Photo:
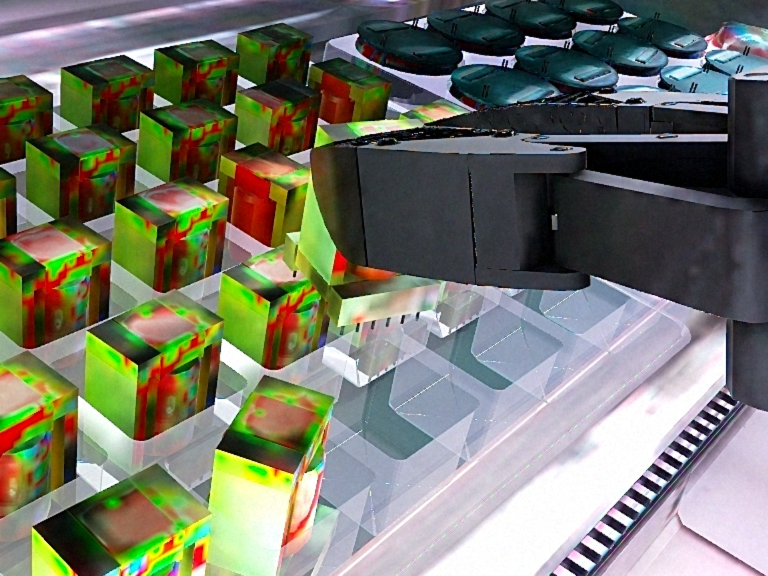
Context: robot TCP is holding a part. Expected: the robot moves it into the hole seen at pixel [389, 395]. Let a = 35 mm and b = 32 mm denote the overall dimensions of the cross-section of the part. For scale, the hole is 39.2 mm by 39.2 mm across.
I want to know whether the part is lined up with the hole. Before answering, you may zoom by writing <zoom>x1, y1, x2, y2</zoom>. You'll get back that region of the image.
<zoom>90, 106, 560, 576</zoom>
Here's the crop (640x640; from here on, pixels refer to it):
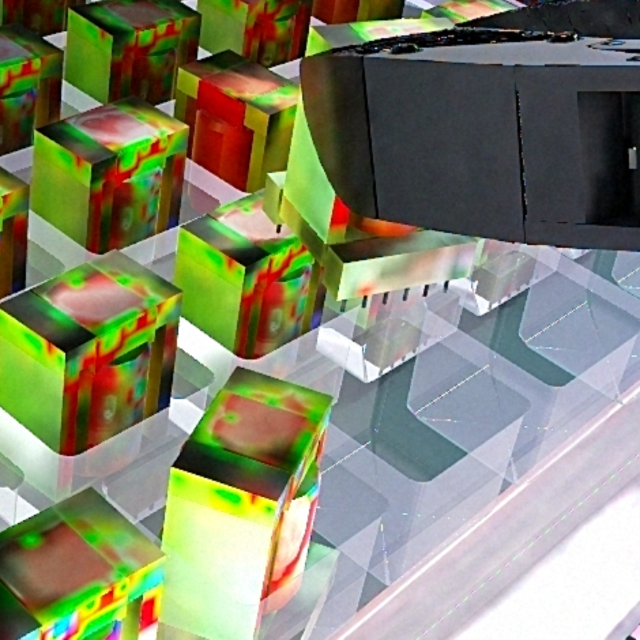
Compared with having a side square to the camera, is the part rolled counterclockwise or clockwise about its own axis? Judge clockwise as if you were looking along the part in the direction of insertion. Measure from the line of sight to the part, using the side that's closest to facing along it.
counterclockwise
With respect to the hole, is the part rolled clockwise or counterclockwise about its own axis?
clockwise
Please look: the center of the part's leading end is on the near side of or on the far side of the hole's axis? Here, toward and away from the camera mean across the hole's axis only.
far side
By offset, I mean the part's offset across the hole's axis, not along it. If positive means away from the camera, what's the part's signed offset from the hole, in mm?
+15.0 mm
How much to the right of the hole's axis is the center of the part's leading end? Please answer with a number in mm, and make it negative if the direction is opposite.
-16.2
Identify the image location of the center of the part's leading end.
[359, 261]
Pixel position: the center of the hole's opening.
[408, 394]
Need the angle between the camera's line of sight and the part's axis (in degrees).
57.2°
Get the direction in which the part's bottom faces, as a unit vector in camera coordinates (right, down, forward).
[-0.18, 0.83, 0.53]
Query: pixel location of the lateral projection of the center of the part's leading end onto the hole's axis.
[426, 316]
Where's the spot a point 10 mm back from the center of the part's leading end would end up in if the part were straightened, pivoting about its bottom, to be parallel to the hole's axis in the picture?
[367, 223]
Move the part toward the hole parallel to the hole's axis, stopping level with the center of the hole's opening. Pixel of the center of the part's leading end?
[344, 337]
